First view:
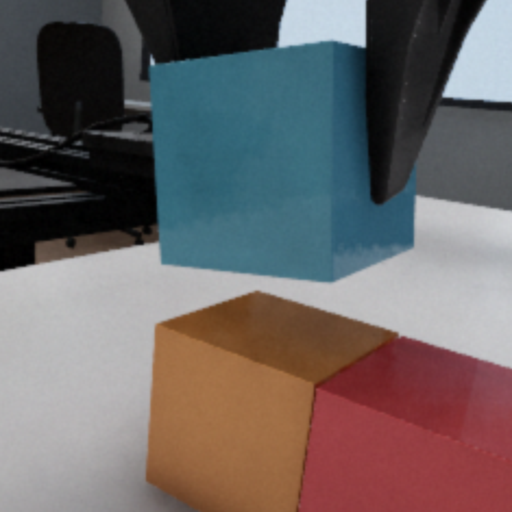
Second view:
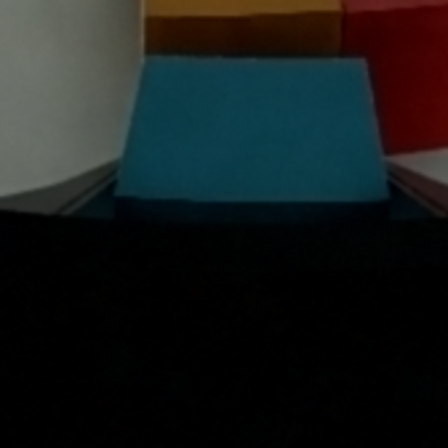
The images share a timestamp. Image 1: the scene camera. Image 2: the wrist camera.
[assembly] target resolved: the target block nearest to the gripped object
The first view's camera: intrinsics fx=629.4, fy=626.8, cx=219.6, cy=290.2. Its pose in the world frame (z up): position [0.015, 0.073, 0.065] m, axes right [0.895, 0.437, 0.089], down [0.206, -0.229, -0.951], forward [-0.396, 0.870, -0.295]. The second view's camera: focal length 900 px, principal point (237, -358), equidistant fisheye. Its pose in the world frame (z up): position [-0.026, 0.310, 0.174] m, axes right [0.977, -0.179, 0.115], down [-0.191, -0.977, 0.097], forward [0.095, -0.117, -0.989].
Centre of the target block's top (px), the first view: (280, 328)
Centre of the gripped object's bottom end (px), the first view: (290, 256)
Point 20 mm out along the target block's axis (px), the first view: (291, 241)
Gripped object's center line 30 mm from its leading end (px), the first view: (289, 112)
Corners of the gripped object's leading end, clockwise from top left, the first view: (159, 264), (263, 238), (414, 248), (332, 284)
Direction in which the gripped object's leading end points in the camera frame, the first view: [0.04, 0.97, 0.23]
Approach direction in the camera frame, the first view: [-0.09, 0.95, 0.30]
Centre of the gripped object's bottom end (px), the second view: (253, 141)
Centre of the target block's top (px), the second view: (242, 95)
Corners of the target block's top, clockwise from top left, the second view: (142, 16), (344, 8), (332, 161), (146, 171)
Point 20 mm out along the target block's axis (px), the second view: (255, 152)
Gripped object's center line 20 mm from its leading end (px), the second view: (251, 209)
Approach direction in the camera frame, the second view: [-0.11, -0.10, 0.99]
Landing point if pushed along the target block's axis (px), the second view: (242, 94)
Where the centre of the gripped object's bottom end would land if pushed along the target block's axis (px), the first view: (281, 327)
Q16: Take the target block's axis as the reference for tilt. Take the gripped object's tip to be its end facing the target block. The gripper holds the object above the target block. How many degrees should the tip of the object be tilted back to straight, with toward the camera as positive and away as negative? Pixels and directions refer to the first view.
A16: -3°
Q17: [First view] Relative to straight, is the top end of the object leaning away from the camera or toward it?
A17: It leans 3 degrees away from the camera.
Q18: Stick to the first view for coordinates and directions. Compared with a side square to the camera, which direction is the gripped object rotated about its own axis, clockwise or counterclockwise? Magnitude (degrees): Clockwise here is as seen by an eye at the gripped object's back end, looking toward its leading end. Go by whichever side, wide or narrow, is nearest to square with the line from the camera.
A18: Clockwise, 30°
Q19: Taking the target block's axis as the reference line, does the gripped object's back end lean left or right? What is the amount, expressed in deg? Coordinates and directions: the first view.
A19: Left, 8°
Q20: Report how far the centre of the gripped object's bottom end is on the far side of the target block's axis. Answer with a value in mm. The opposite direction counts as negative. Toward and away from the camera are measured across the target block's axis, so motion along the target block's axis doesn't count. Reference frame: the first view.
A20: 0.1
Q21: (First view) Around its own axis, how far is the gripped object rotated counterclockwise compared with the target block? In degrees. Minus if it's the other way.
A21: 1
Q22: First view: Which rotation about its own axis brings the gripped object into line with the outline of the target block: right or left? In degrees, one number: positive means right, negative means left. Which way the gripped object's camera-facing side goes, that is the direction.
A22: -1
